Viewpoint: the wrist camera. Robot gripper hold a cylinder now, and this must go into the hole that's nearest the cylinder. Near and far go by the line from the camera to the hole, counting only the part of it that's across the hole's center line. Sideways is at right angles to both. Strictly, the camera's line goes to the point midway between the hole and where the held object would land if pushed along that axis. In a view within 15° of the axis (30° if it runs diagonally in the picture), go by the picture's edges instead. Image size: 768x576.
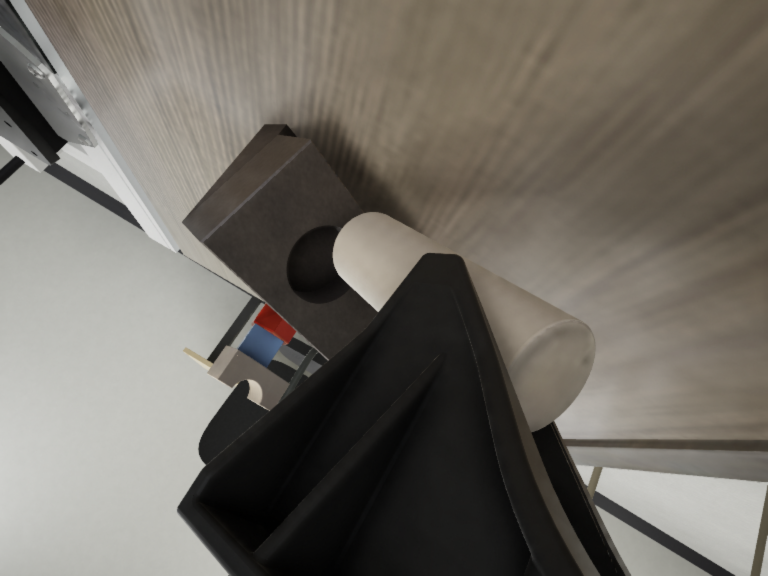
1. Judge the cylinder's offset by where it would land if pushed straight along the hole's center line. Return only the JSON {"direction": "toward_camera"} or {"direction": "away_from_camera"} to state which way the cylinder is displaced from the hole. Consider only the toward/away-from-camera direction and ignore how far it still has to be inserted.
{"direction": "away_from_camera"}
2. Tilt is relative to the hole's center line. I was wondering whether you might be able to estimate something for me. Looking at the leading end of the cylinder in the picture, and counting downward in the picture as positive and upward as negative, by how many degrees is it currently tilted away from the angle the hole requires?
-5°
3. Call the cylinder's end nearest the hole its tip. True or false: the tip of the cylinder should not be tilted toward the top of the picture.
True
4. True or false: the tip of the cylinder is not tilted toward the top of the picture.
False
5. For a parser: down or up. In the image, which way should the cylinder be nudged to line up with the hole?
down
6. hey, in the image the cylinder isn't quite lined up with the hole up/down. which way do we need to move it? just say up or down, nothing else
down
